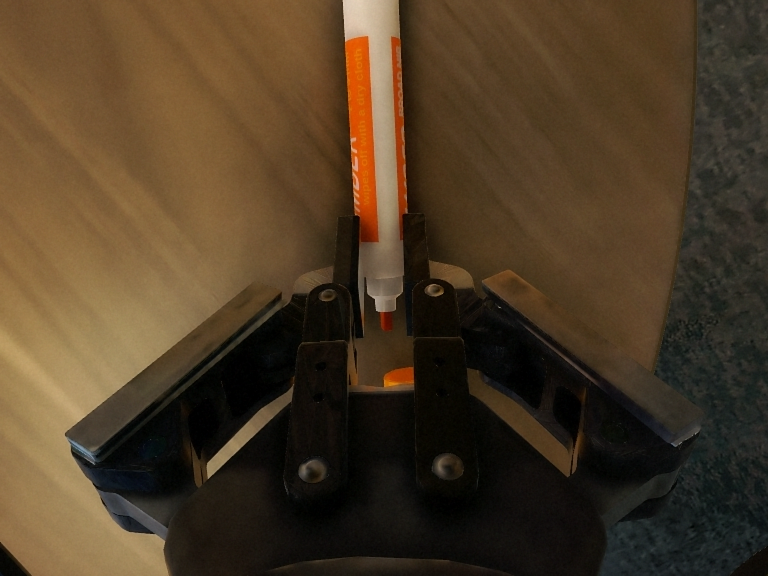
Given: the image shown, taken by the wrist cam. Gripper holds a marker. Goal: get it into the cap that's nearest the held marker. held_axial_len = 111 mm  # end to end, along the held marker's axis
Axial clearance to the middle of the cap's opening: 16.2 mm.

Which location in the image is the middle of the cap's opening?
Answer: (406, 374)
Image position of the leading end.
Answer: (386, 329)
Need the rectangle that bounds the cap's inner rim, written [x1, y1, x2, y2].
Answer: [387, 368, 424, 381]
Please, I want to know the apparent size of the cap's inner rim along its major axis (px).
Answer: 37
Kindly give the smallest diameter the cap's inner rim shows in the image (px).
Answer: 12
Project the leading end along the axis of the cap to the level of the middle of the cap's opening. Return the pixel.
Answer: (392, 374)
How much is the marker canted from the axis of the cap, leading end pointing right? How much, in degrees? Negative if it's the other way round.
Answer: -5
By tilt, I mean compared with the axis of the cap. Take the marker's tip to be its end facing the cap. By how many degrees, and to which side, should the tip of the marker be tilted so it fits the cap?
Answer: 5° to the right
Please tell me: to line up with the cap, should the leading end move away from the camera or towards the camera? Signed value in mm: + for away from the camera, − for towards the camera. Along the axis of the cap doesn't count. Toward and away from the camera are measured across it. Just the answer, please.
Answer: -2.1
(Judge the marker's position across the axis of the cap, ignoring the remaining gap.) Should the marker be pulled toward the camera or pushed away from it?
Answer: pulled
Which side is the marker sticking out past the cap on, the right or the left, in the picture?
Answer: left
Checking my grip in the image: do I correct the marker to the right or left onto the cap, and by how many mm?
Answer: Right, 4.5 mm
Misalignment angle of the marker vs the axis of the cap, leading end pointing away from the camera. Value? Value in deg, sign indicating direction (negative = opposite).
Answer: 0
